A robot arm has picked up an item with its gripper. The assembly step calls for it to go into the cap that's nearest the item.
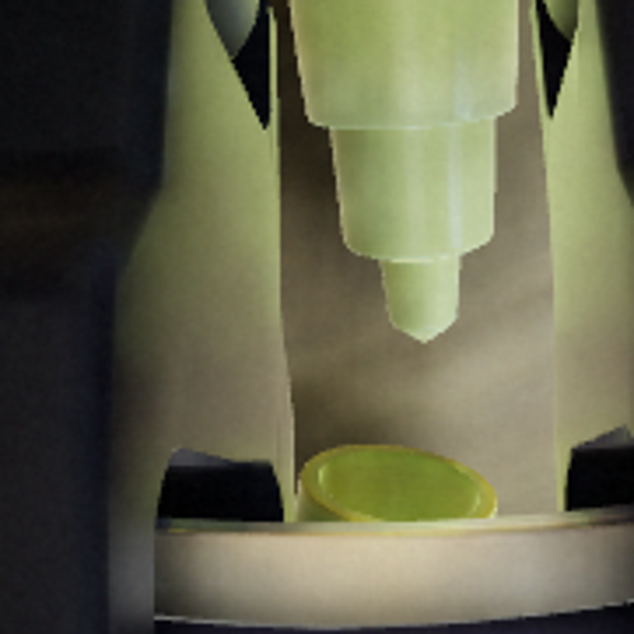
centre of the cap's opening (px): (399, 485)
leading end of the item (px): (424, 342)
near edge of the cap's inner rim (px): (392, 521)
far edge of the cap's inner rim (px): (406, 452)
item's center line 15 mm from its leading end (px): (414, 164)

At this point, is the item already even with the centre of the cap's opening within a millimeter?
no
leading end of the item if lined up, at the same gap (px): (424, 355)
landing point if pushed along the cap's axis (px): (400, 468)

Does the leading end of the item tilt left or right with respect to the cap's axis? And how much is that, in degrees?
12° right

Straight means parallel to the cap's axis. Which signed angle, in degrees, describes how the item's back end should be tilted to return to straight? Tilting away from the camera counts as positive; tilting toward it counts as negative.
+4°

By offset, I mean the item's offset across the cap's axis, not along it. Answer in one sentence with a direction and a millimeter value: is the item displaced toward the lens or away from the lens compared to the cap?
It is displaced 3.2 mm away from the lens.
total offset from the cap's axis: 3.2 mm
